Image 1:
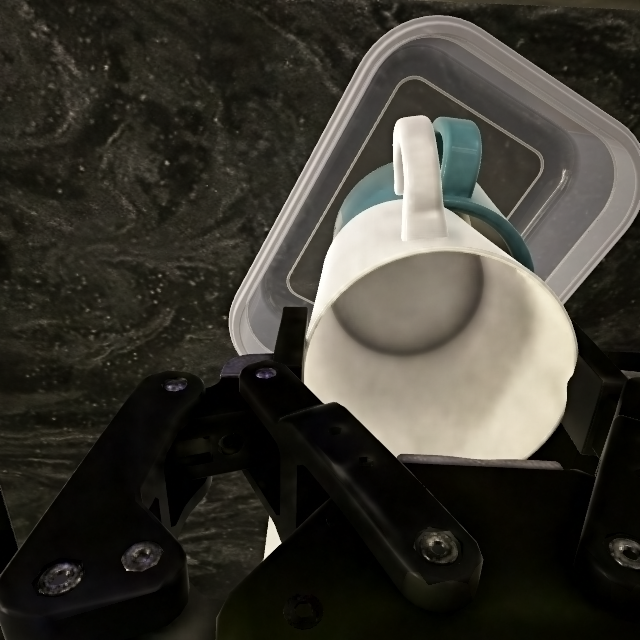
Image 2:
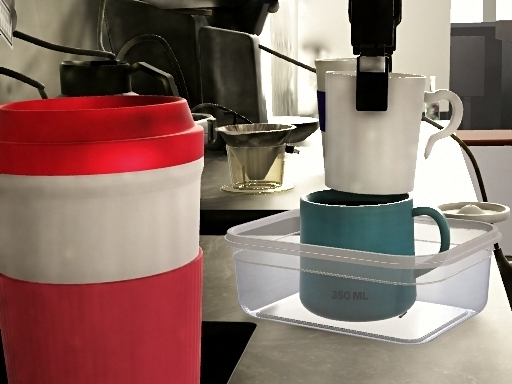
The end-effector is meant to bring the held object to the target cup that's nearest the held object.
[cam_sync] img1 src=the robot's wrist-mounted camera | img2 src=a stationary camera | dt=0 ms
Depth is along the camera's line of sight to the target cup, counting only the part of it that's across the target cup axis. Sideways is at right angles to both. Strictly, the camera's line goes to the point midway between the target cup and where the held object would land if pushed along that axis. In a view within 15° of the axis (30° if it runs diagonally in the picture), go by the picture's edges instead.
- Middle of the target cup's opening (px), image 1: [435, 297]
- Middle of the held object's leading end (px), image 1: [403, 280]
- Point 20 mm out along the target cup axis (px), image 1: [443, 318]
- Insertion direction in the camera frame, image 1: [0.03, -0.45, 0.89]
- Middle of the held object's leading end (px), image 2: [368, 187]
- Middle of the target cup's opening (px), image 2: [356, 196]
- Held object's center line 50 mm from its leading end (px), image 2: [373, 119]
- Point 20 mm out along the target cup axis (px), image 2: [355, 169]
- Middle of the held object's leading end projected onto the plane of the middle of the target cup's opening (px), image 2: [369, 192]
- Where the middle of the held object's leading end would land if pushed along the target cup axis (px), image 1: [402, 276]
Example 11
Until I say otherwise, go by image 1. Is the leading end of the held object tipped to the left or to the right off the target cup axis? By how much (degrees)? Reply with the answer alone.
Left, 1°
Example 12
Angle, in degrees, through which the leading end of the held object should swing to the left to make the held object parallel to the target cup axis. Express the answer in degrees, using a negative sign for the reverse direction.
-1
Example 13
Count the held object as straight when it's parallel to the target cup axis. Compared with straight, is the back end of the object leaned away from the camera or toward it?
Toward the camera
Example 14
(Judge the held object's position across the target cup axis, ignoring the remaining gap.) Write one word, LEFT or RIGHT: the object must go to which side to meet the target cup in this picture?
RIGHT
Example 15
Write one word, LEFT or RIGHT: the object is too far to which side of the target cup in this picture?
LEFT
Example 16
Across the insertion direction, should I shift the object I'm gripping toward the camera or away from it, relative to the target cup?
I should shift it away from the camera.
